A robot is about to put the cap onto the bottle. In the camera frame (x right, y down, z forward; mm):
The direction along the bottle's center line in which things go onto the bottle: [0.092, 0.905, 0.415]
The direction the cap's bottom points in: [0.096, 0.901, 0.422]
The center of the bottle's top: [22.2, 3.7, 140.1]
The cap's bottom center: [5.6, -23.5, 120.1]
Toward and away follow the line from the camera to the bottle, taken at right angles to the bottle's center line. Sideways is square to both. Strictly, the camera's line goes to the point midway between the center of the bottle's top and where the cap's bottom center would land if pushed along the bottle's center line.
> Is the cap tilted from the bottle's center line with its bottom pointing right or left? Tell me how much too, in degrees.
0 degrees
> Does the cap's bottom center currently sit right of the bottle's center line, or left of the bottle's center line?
Left
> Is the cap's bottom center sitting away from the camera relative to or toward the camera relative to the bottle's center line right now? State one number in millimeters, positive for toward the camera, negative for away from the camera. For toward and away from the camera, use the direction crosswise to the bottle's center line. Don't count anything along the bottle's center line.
+7.8
